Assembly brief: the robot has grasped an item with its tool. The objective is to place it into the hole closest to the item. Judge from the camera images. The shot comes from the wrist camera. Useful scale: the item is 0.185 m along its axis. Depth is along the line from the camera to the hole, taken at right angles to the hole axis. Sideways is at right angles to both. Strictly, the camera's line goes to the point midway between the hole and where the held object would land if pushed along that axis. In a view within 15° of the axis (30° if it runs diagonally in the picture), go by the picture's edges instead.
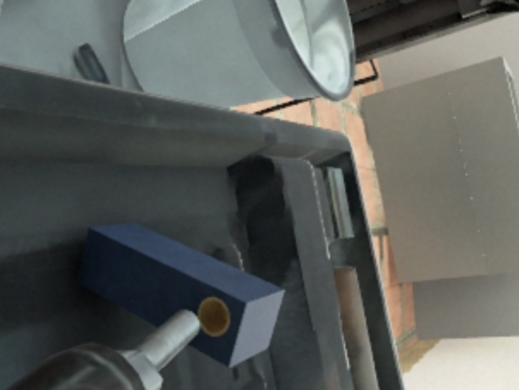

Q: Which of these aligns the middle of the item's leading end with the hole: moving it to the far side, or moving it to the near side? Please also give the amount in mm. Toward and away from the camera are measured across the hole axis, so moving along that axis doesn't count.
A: far side, 2.1 mm

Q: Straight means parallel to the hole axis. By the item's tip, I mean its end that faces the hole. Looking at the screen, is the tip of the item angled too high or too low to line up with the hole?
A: Too high

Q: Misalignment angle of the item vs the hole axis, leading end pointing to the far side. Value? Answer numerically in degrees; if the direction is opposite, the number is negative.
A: 0.3

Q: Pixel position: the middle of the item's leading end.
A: [188, 321]

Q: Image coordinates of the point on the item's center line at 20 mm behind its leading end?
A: [146, 357]

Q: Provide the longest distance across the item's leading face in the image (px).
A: 29 px

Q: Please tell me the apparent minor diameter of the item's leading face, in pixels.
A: 22 px

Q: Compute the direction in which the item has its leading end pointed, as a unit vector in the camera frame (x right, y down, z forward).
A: [0.46, -0.22, 0.86]

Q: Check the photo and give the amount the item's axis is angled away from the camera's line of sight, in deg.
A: 38.9°

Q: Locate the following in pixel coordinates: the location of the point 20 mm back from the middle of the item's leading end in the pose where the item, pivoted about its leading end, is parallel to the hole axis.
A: [138, 339]

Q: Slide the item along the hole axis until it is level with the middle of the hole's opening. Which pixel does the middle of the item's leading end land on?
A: [218, 311]

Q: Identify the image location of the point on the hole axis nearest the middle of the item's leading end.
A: [183, 327]
